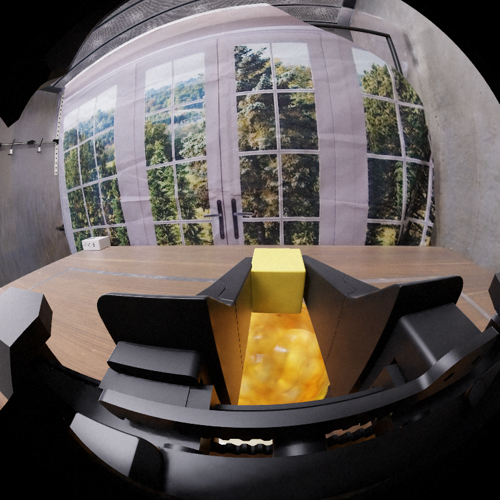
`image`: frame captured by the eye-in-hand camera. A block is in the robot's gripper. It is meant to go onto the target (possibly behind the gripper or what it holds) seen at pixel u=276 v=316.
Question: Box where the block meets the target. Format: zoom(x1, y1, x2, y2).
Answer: zoom(210, 240, 310, 340)
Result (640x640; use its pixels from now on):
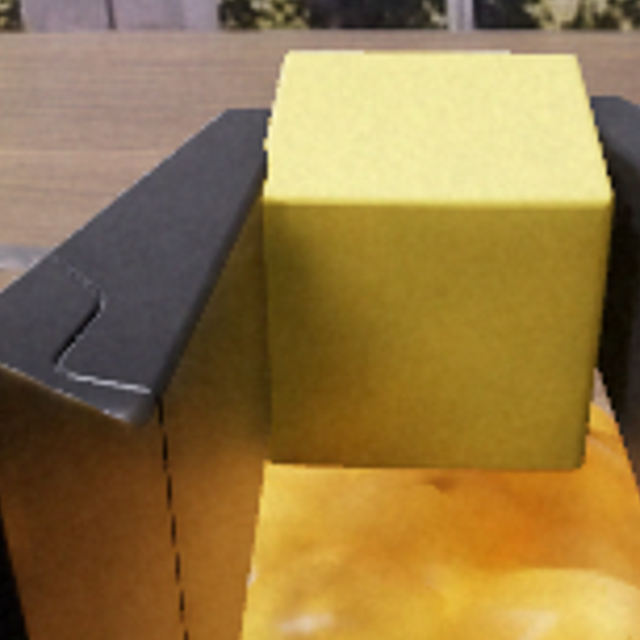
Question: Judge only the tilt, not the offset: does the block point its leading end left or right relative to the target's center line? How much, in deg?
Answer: Left, 1°
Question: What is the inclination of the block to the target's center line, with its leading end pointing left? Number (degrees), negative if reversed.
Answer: 1
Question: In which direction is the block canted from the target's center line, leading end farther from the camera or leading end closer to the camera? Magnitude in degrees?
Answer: Farther, 7°
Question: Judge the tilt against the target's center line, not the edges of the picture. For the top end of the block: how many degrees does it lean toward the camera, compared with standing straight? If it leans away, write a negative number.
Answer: +7°
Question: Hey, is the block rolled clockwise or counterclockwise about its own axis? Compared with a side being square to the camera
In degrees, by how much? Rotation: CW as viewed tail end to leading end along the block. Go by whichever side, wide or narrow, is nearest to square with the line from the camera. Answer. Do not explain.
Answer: Counterclockwise, 1°
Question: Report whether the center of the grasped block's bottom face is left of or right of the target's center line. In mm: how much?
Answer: Right, 0.1 mm
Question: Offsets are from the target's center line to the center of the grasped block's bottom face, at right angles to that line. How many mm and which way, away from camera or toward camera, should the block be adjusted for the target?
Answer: 2.8 mm toward the camera.
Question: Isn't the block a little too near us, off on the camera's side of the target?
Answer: No
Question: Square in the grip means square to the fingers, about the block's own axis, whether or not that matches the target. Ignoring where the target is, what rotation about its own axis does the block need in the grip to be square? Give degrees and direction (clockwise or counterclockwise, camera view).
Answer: 6° counterclockwise
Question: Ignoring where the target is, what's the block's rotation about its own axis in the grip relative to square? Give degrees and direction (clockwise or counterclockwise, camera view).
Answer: 6° clockwise
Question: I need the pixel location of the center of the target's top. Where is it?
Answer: x=423, y=487
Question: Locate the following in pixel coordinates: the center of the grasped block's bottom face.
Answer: x=426, y=377
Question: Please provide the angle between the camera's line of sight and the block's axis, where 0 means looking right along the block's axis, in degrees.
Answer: 53°
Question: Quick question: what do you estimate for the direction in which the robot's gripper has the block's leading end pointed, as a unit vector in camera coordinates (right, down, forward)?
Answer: [0.04, 0.91, 0.40]
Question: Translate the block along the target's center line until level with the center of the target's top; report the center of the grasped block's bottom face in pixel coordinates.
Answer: x=425, y=469
